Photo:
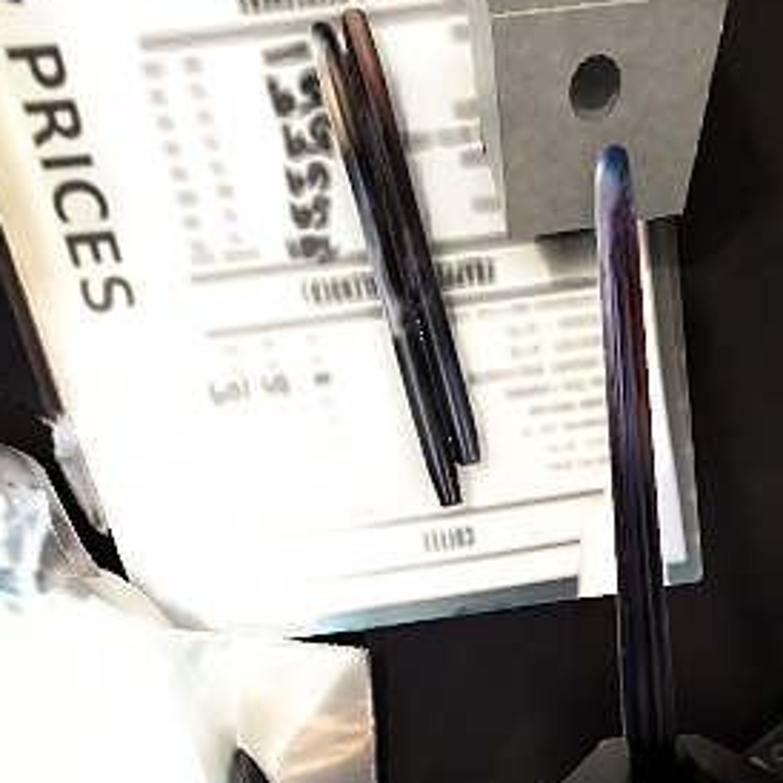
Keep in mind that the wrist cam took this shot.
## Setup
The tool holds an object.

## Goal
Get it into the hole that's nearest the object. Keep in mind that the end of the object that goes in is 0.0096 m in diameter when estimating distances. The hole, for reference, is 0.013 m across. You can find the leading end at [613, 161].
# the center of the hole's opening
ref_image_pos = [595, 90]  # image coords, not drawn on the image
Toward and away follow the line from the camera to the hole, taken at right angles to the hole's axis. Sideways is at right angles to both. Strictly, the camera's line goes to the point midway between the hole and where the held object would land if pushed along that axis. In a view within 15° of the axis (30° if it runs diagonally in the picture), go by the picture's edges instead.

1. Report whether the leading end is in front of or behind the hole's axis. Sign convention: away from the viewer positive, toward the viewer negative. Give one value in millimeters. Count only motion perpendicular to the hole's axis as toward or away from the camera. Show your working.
Leading end at [613, 161], hole at [595, 90]
Gap along the axis ≈ 18.7 mm
Pushed straight in, it lands at [594, 101]
Its miss has a component of 9.3 px away from the viewer
Scale that way ≈ 4.72 px/mm
Offset = 9.3 / 4.72 = 2.0 mm
Final answer: 2.0
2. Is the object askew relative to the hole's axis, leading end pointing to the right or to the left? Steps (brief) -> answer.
Leading end at [613, 161]
50 mm back along its center line: [625, 351]
If it were straight, that would be at [669, 338]
The difference has a component of 46.2 px to the left
At about 4.87 px/mm, that's 46.2 / 4.87 = 9.5 mm
Its back end leans asin(9.5 / 50) = 11° that way, so its leading end points to the right
Final answer: right
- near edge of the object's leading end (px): [607, 143]
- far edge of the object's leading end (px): [618, 177]
